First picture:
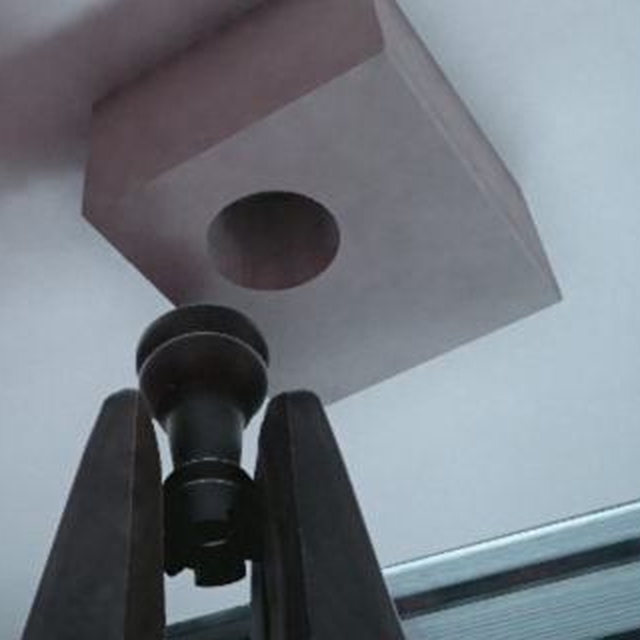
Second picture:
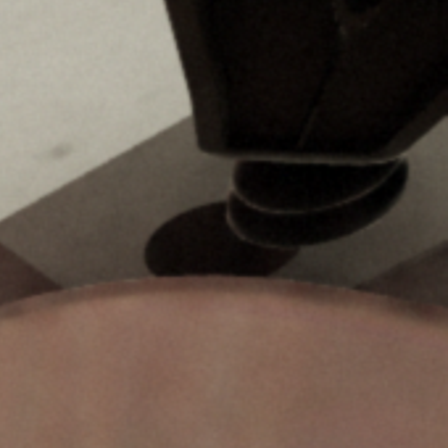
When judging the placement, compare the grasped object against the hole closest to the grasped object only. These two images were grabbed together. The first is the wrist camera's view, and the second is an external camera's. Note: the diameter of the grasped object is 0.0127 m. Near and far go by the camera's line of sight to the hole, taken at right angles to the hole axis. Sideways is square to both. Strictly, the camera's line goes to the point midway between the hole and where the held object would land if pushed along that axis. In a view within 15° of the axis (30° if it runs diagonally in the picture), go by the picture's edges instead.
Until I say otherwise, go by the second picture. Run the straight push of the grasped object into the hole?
No. Swing the grasped object's back end 4° right, pivoting on its leading end. Shift the grasped object 6.7 mm left and 6.4 mm farther from the camera. Then guide it straight in.
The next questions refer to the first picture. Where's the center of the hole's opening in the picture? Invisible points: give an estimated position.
x=272, y=242
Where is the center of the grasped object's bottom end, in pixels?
x=202, y=350
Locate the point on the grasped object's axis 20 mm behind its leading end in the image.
x=209, y=525
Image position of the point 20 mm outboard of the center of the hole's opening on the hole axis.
x=289, y=403
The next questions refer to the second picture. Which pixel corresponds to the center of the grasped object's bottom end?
x=313, y=202
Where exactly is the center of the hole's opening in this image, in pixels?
x=222, y=243
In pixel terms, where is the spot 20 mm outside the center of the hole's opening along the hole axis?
x=239, y=55
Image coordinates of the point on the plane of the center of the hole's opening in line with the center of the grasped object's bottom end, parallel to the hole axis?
x=300, y=280
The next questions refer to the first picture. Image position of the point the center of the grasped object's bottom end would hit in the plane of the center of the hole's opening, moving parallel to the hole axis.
x=200, y=286
